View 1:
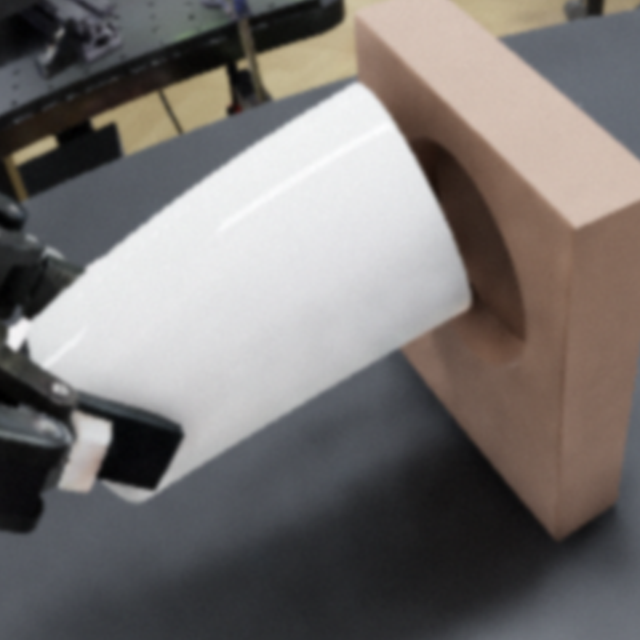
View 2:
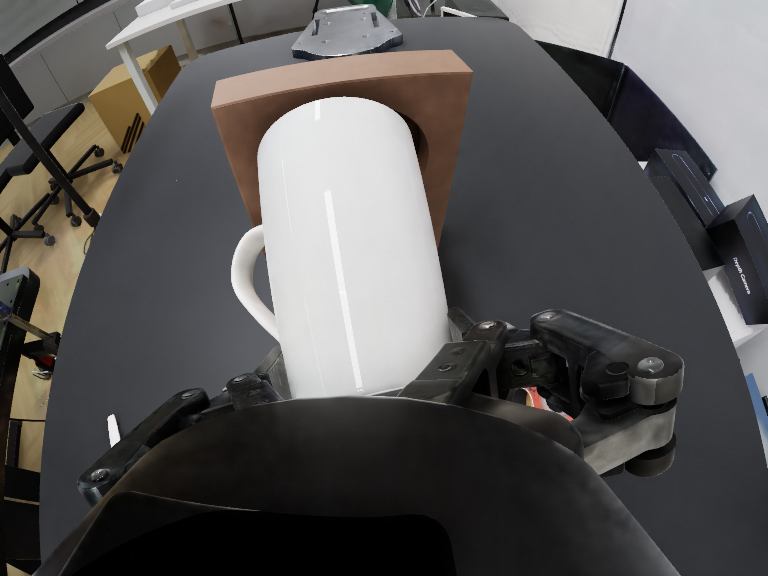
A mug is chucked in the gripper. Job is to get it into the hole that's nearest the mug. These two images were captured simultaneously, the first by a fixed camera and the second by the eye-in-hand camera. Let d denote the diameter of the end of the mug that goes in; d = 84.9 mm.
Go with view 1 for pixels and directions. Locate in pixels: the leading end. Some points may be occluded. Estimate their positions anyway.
(410, 196)
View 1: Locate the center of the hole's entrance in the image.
(456, 255)
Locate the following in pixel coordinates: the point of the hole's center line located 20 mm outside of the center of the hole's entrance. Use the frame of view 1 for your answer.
(405, 280)
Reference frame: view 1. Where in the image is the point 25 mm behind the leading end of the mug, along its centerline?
(344, 235)
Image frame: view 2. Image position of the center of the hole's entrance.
(361, 167)
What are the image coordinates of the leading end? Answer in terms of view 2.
(335, 154)
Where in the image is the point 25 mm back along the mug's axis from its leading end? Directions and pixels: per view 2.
(341, 190)
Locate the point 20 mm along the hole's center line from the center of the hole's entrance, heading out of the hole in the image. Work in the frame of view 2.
(368, 189)
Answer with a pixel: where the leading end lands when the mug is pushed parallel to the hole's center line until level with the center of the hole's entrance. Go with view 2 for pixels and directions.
(333, 146)
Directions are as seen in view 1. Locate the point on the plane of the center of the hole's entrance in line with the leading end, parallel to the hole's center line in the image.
(431, 187)
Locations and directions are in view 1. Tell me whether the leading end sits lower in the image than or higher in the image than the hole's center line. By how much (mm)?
24.9 mm higher
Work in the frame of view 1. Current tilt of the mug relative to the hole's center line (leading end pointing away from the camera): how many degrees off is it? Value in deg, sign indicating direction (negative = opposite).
-10
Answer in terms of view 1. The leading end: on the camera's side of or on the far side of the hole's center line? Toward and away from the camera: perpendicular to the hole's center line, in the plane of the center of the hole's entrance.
Camera's side
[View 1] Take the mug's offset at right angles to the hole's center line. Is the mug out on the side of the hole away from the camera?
No
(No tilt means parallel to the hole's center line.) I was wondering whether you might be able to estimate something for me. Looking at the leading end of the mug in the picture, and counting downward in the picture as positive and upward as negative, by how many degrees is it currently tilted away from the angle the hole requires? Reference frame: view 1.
-5°
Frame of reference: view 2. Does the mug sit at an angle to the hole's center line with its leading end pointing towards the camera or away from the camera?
Towards
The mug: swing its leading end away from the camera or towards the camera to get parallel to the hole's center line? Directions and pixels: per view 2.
Away
